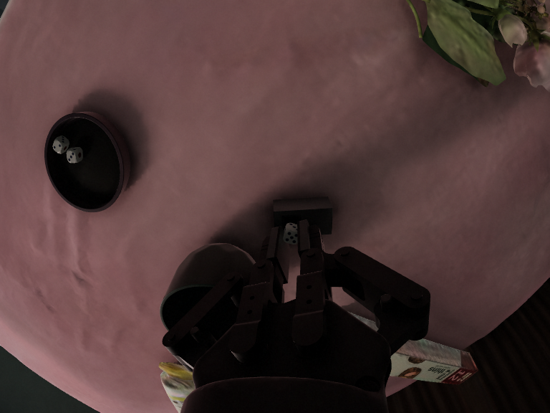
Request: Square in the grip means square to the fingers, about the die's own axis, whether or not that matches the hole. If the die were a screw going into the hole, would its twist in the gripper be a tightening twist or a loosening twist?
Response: It would be a tightening twist of 33 degrees.

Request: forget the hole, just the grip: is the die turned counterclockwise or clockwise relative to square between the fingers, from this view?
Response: clockwise

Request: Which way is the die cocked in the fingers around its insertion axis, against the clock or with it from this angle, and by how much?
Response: With the clock, 33°

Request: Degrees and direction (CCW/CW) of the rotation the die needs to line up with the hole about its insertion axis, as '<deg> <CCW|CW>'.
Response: 18 CCW

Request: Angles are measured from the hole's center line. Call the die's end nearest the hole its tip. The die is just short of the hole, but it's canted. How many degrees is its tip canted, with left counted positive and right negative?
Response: -6°
